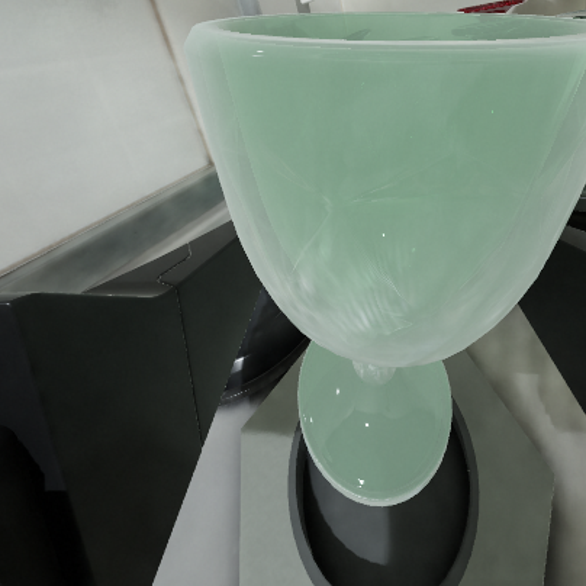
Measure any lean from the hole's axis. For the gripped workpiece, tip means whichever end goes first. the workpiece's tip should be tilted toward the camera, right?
yes
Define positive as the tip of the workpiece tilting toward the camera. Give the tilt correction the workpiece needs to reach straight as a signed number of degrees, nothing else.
7
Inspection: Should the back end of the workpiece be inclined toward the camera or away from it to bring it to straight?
The back end should be inclined 7° away from the camera.
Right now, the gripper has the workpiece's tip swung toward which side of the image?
Left
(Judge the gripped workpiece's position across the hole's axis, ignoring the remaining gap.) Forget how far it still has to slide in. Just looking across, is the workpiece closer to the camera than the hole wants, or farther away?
farther away
